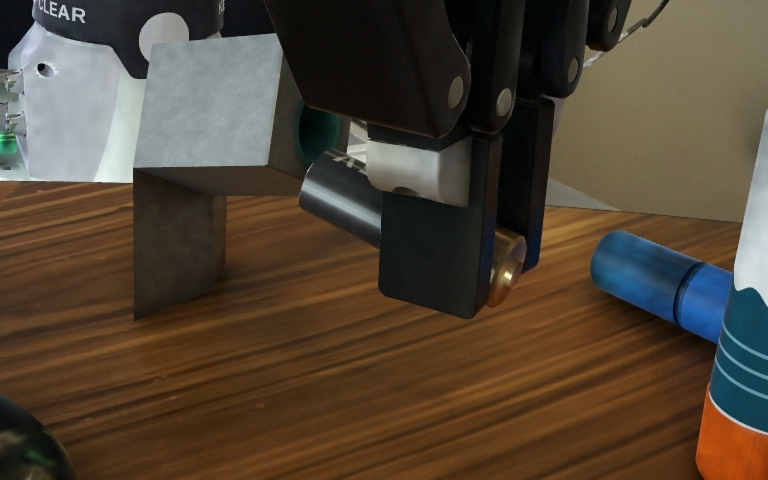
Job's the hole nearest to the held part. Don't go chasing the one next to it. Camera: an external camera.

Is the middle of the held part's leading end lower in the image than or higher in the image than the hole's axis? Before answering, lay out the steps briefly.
Leading end at (316, 178), hole at (317, 126)
Gap along the axis ≈ 5.2 mm
Pushed straight in, it lands at (297, 178)
Its miss has a component of 51.8 px down in the image
Scale that way ≈ 4.57 px/mm
Offset = 51.8 / 4.57 = 11.3 mm
=> lower

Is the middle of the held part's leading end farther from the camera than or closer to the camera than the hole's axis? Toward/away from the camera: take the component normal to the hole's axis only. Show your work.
Leading end at (316, 178), hole at (317, 126)
Gap along the axis ≈ 5.2 mm
Pushed straight in, it lands at (297, 178)
Its miss has a component of 22.2 px closer to the camera
Scale that way ≈ 2.69 px/mm
Offset = 22.2 / 2.69 = 8.3 mm
=> closer

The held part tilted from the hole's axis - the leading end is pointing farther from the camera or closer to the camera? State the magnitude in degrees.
closer, 6°

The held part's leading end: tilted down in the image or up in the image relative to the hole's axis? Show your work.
Leading end at (316, 178)
30 mm back along its center line: (434, 234)
If it were straight, that would be at (437, 176)
The difference has a component of 58.3 px down in the image
At about 4.91 px/mm, that's 58.3 / 4.91 = 11.9 mm
Its back end leans asin(11.9 / 30) = 23° that way, so its leading end points up in the image
=> up

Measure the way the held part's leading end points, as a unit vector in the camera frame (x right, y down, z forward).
[-0.83, -0.41, 0.39]

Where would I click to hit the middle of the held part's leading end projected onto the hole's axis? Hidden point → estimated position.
(337, 125)
